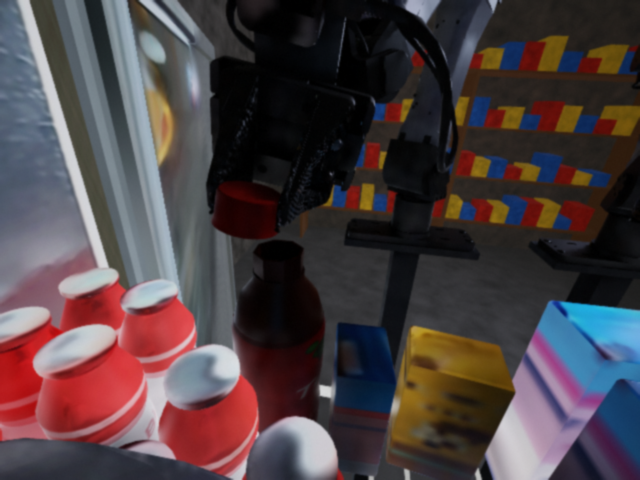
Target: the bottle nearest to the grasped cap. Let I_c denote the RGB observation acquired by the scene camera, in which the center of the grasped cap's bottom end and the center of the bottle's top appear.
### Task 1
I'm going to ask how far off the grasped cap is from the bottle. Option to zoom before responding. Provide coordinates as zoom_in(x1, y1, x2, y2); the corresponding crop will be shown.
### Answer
zoom_in(150, 130, 360, 340)
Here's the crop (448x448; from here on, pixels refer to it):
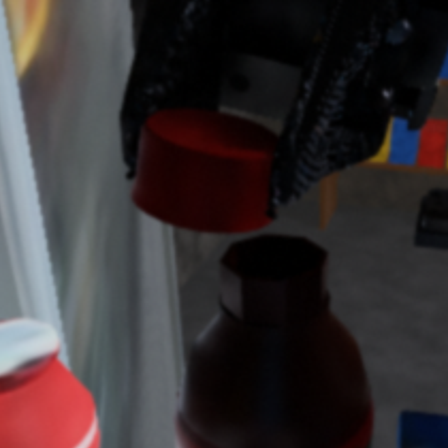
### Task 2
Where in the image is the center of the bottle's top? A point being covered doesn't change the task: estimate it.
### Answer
[275, 256]
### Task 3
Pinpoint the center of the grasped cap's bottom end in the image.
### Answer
[206, 199]
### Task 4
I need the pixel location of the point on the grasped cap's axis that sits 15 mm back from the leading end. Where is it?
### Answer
[215, 134]
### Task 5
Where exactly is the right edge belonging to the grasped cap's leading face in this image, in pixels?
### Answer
[276, 209]
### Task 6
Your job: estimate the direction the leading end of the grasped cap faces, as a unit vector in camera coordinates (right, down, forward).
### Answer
[-0.24, 0.88, 0.41]
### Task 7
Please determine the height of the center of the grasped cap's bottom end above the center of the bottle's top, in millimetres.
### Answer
13.5 mm
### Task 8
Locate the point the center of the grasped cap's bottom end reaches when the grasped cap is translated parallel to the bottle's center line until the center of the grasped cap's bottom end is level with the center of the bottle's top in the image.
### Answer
[209, 255]
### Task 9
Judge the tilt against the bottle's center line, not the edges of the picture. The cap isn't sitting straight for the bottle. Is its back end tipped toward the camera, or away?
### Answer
Toward
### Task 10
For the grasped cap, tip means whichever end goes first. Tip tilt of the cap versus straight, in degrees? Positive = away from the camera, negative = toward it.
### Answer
+2°
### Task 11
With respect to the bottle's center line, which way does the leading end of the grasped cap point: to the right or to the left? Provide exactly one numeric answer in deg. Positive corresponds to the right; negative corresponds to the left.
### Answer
-10
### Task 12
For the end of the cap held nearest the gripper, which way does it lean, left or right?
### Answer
right
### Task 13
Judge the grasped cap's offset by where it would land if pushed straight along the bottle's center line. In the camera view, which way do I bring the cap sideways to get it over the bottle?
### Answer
To the right
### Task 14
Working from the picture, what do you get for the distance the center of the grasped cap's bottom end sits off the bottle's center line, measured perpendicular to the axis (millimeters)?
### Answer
14.8 mm
